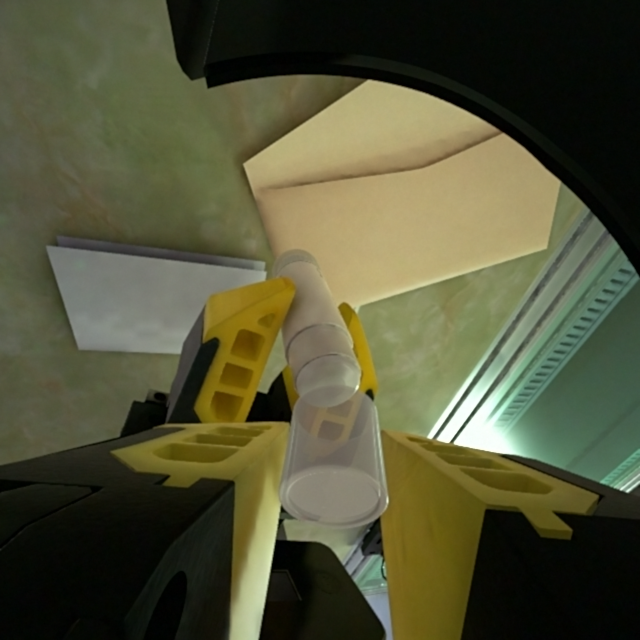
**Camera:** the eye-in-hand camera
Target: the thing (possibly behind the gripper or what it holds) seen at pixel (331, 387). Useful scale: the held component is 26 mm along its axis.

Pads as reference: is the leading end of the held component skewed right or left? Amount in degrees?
0°
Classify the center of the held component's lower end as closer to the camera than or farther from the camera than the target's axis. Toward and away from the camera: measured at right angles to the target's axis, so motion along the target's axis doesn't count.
farther
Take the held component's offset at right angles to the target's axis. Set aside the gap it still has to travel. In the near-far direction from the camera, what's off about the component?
It's too far from the camera.
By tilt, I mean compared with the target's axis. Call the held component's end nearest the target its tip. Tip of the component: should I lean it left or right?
Left.
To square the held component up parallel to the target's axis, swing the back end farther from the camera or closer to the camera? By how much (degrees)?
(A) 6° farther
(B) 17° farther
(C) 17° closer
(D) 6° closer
A
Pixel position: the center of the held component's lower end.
(335, 415)
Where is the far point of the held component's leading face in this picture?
(342, 442)
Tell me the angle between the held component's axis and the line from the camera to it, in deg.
48°
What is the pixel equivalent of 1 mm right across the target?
3.1
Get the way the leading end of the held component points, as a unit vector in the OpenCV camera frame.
[0.06, -0.52, 0.85]
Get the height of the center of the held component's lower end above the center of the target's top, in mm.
7.9 mm
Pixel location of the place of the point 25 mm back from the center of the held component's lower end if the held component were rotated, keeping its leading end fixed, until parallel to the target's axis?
(360, 496)
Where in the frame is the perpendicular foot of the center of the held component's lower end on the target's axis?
(337, 406)
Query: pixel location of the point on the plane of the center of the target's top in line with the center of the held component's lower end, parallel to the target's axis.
(329, 396)
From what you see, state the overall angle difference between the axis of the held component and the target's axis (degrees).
16°
